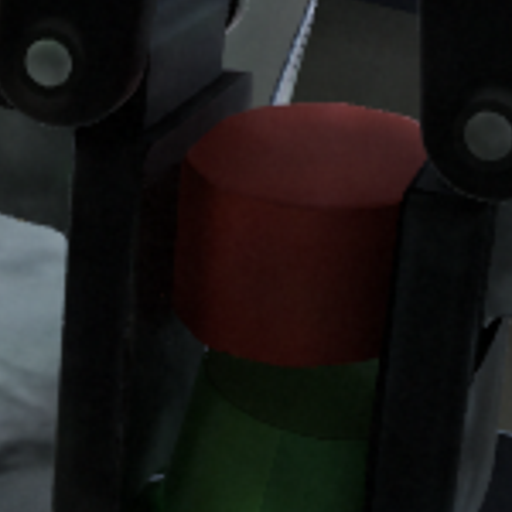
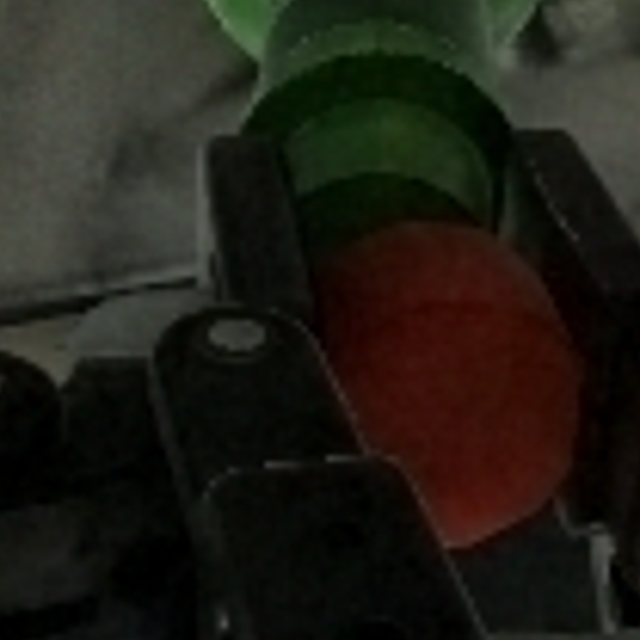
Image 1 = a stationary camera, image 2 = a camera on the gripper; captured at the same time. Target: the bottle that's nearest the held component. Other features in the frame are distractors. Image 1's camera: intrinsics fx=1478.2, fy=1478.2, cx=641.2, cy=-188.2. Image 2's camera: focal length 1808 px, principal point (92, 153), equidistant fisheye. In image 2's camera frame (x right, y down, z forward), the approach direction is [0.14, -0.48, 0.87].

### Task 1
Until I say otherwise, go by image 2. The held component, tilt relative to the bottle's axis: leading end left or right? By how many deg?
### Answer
10 deg left

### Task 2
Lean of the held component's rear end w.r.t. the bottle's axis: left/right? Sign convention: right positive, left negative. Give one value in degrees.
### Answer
10

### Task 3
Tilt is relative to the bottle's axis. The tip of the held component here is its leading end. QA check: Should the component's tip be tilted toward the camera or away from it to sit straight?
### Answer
The tip should be tilted 6° toward the camera.

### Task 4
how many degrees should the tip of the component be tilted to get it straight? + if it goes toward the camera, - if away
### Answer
+6°

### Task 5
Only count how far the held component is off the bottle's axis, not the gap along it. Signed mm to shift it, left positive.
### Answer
3.4 mm

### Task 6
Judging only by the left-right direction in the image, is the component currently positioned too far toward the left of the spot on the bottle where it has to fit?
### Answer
No

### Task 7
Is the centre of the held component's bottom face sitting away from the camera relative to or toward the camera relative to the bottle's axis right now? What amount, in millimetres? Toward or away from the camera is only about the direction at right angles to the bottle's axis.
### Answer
4.2 mm away

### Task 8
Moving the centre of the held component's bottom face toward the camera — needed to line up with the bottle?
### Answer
Yes

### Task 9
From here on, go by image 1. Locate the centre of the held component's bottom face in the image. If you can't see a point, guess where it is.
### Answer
(309, 298)

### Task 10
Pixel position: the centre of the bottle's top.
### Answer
(319, 374)

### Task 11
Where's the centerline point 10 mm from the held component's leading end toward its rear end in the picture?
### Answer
(317, 195)

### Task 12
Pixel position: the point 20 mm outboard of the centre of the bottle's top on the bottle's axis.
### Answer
(381, 161)

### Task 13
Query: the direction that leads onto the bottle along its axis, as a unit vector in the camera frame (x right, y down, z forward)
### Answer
[-0.29, 0.95, 0.08]

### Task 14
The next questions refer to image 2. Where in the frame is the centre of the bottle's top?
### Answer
(376, 276)

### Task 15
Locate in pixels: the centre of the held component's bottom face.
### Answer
(416, 344)

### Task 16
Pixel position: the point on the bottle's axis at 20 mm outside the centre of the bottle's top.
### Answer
(374, 416)

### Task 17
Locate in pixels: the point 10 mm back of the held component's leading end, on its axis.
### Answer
(438, 403)

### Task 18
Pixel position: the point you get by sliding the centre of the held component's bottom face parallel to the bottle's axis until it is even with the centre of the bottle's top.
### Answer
(415, 316)

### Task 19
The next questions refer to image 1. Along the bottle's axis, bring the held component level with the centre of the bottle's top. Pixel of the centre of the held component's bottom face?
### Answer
(296, 342)
